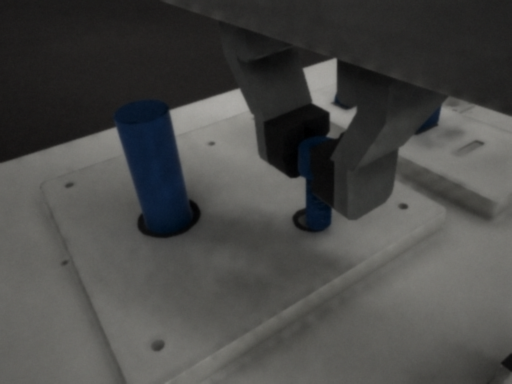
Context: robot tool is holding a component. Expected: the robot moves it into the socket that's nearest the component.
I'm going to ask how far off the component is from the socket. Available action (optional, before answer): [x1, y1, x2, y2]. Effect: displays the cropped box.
[260, 150, 360, 250]
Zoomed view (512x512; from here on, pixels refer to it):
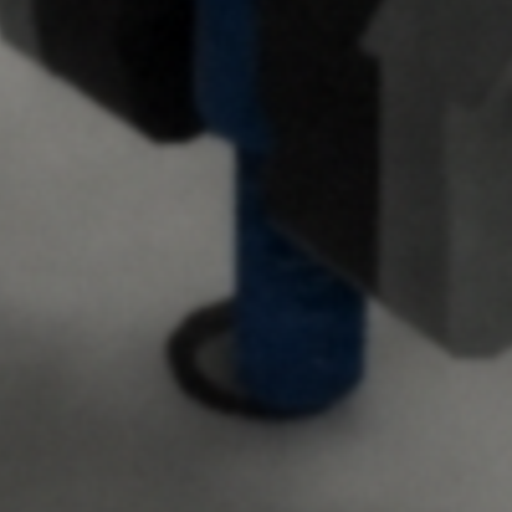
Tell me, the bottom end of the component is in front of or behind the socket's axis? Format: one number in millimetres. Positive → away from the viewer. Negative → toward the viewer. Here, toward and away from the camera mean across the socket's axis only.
-3
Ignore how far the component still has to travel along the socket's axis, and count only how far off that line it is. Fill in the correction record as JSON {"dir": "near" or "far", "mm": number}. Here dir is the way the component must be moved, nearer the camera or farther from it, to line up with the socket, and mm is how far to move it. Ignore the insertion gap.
{"dir": "far", "mm": 3}
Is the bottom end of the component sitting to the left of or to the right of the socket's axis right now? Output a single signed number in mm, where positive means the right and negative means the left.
2
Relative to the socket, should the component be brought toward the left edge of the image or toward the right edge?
It should be brought toward the left edge.
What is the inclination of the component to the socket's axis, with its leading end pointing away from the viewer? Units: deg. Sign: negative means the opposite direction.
0
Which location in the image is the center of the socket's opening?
x=263, y=355
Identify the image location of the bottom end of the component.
x=299, y=370
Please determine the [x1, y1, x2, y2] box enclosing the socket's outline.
[196, 313, 332, 399]
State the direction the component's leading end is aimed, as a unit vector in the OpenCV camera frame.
[0.07, 0.81, 0.58]
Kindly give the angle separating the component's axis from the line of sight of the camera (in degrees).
50°
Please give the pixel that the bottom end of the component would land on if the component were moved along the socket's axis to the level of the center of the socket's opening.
x=298, y=382
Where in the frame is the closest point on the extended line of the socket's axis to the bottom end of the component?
x=263, y=343
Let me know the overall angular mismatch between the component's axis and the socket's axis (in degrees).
0°
